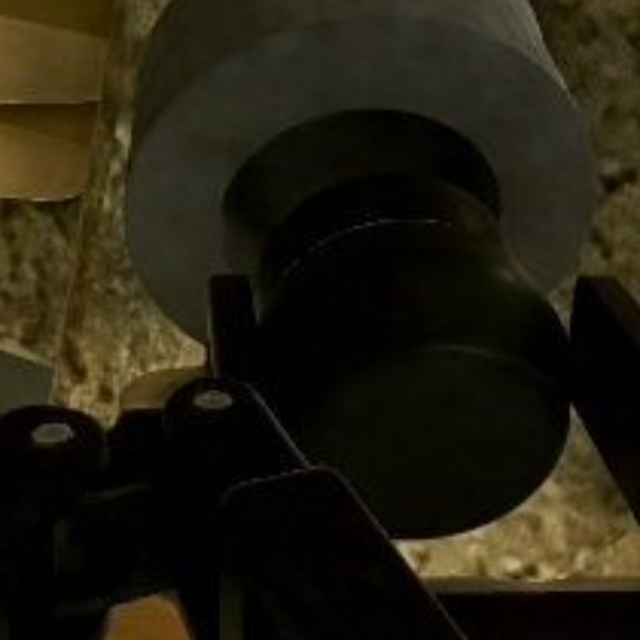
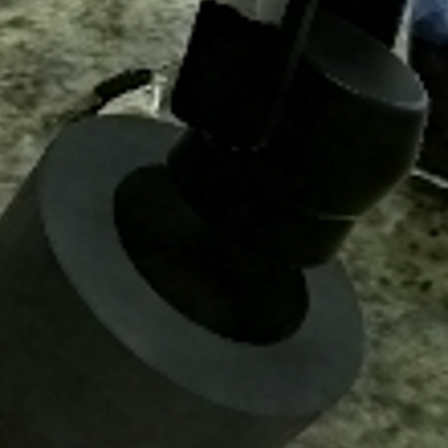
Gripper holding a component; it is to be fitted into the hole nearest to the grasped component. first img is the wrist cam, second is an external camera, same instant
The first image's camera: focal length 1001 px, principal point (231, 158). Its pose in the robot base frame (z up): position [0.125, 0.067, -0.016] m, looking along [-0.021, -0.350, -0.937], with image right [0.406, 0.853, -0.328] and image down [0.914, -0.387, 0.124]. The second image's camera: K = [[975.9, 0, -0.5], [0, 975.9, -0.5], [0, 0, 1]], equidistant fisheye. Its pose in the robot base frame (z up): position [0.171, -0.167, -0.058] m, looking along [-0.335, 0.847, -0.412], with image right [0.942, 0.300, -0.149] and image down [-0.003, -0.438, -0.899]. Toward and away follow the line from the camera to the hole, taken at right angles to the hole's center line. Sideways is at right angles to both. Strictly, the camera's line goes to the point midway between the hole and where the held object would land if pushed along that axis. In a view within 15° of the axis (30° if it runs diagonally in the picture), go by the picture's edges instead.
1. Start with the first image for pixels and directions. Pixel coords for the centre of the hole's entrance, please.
(359, 225)
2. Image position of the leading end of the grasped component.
(383, 280)
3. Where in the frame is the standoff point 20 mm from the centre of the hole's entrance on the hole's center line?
(372, 295)
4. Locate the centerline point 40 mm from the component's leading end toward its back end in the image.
(422, 438)
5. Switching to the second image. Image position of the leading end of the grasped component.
(256, 197)
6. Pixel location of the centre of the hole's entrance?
(214, 249)
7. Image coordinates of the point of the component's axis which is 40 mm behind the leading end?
(342, 59)
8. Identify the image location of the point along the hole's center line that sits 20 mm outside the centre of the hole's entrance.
(261, 194)
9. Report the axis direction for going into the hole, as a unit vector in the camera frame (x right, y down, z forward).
[-0.44, 0.77, 0.47]
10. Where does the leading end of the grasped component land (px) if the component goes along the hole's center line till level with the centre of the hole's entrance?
(216, 244)
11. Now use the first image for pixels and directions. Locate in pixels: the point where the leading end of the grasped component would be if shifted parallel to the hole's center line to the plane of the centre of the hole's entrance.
(371, 222)
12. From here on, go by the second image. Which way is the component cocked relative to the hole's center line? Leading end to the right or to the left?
right
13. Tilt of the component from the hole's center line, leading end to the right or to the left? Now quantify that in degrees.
right, 6°
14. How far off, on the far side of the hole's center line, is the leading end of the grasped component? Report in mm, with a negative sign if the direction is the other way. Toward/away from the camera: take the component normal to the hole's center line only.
2.5
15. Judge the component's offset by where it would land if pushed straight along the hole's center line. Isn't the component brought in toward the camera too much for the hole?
No
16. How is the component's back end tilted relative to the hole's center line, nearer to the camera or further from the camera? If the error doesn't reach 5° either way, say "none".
none
